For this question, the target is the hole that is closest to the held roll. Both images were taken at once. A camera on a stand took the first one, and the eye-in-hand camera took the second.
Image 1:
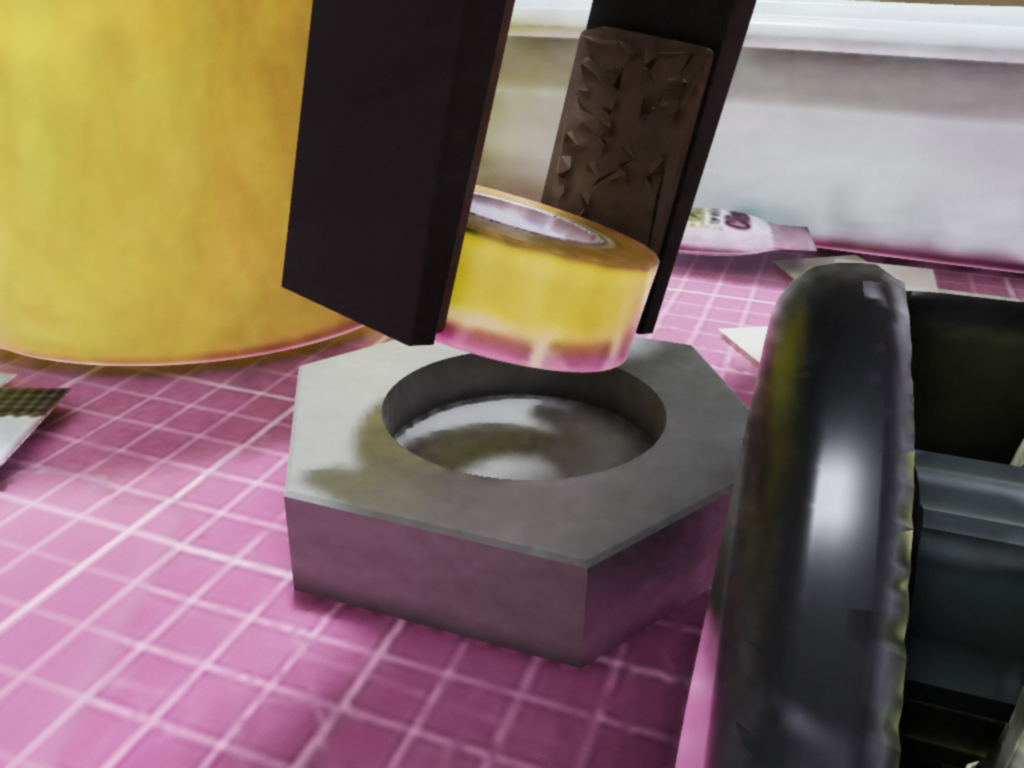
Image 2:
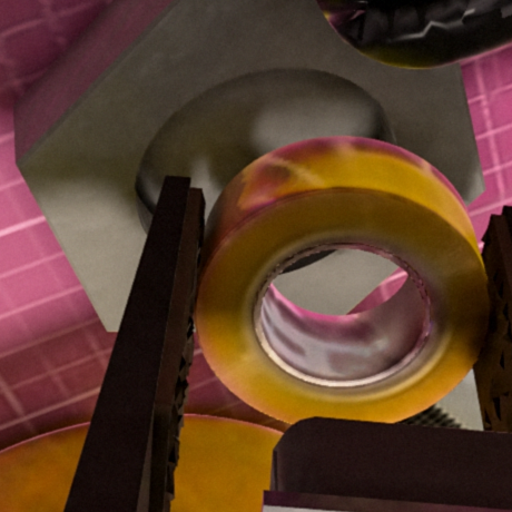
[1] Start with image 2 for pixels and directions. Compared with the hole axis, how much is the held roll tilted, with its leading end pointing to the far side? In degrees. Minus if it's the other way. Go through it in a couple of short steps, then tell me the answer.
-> Leading end at [338, 254]
10 mm back along its center line: [340, 292]
If it were straight, that would be at [355, 298]
The difference has a component of 9.0 px to the near side
At about 4.35 px/mm, that's 9.0 / 4.35 = 2.1 mm
Its rear end leans asin(2.1 / 10) = 12° that way, so its leading end points to the far side
So: 12
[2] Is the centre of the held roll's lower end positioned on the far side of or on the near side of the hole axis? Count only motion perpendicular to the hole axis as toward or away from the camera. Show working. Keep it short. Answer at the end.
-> Image 2: leading end at [338, 254], hole at [269, 179]
Image 1: leading end at [486, 313], hole at [523, 405]
Let g be the gap along the axis, d the offset away from image 2's camera, and s the offset to the right in image 2
s ≈ 6.6 mm
In image 2 it looks 15.2 mm out along the axis: 0.67 g + 0.74 d - 0.02 s = 15.2
In image 1 it looks -6.1 mm across the axis (right is positive): -0.95 d - 0.31 s = -6.1
Solving: g = 18.2 mm, d = 4.3 mm
So: Far side
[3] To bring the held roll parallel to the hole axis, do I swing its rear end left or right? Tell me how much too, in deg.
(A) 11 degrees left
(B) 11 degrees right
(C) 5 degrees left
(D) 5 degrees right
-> B
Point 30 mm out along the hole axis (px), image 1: [528, 230]
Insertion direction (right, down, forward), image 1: [-0.02, 0.90, 0.43]
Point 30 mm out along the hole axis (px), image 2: [313, 305]
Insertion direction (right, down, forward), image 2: [-0.23, -0.50, 0.83]
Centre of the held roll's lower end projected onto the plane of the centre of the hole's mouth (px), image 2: [310, 183]
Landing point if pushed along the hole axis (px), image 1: [486, 418]
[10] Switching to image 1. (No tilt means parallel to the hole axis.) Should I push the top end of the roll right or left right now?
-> Left
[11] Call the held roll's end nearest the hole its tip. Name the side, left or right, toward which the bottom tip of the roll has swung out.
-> left
